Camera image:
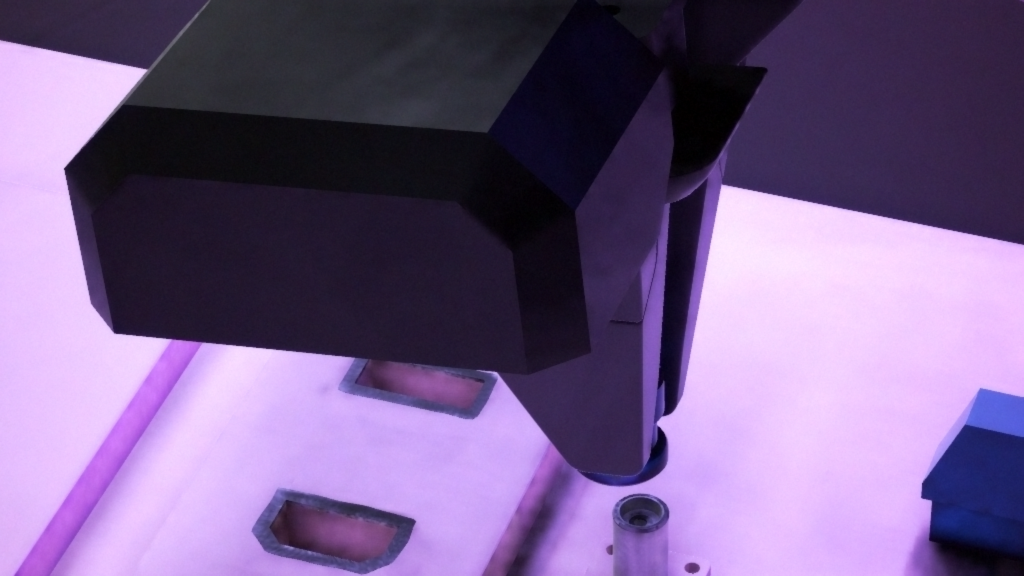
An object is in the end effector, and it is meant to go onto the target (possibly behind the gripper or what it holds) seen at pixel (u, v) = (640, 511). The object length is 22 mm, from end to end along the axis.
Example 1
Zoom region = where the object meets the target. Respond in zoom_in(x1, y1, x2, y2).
zoom_in(480, 376, 680, 576)
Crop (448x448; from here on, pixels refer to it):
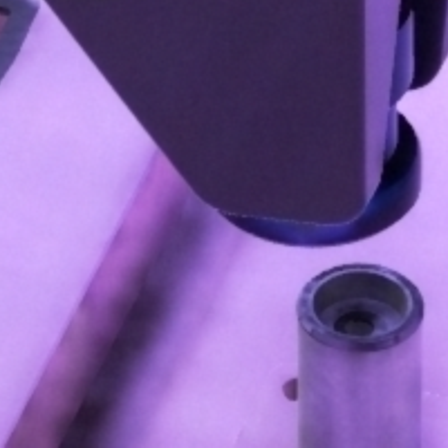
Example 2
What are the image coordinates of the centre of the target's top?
[360, 302]
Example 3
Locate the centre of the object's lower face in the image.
[314, 187]
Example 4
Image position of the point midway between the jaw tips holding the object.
[319, 126]
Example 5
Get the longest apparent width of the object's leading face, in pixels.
216 px
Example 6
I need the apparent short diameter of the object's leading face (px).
127 px
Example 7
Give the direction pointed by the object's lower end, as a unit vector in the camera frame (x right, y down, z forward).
[0.03, 0.84, 0.55]
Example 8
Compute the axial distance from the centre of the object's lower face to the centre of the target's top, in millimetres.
16.1 mm
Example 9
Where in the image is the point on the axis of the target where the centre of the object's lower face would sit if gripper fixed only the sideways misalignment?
[361, 117]
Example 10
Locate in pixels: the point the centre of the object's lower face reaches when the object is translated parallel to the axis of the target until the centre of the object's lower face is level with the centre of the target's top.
[313, 373]
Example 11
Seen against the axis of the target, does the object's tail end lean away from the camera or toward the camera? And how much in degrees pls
away, 5°
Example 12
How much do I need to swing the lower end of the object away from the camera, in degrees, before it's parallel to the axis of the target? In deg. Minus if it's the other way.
5
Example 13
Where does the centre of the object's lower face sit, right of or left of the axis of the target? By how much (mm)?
left, 3.0 mm
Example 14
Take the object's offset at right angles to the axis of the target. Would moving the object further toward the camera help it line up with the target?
No
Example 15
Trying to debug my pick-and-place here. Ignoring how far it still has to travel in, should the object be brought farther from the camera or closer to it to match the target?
Farther
